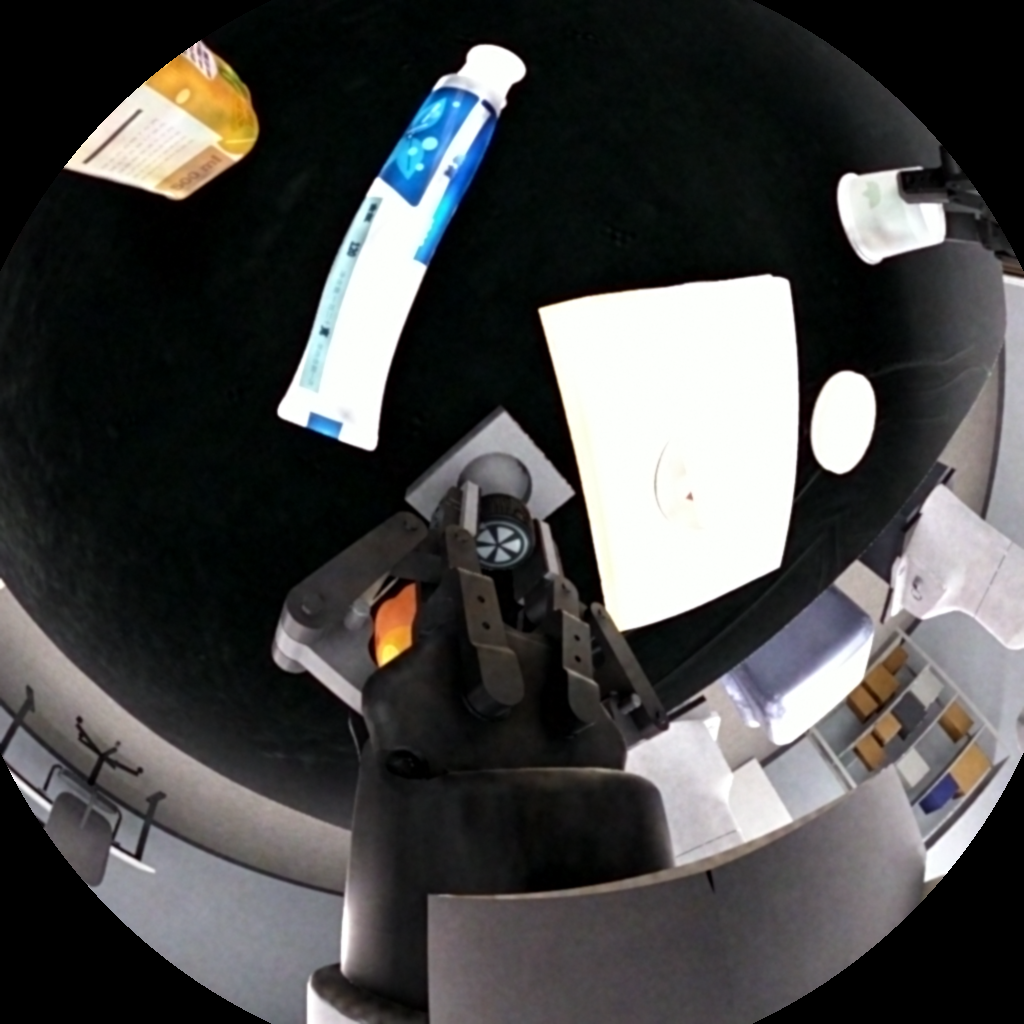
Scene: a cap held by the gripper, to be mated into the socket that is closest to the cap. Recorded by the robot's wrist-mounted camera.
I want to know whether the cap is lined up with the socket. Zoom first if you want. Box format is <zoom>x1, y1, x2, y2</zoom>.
<zoom>420, 430, 590, 600</zoom>
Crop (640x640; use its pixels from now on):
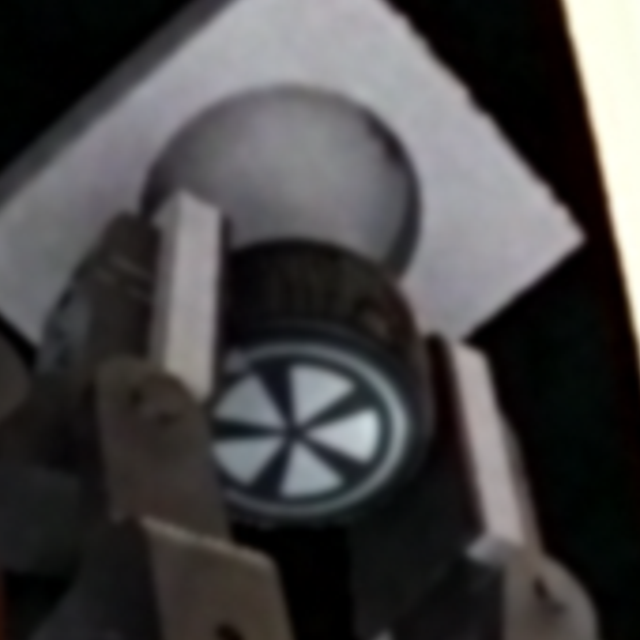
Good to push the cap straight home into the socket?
No. Swing the cap's back end 9° to the right and 7° toward the viewer, pivoting on its leading end. Move the cap 3.2 mm to the right and 9.6 mm toward the viewer. Then guide it straight in.
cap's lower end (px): (292, 347)
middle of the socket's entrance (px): (281, 221)
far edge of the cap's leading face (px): (324, 443)
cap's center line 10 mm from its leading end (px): (293, 398)
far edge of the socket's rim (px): (317, 343)
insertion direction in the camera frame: [-0.16, -0.44, 0.88]
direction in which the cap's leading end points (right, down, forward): [-0.04, -0.57, 0.82]
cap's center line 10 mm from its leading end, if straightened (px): (303, 387)
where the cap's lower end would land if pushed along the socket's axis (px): (277, 293)
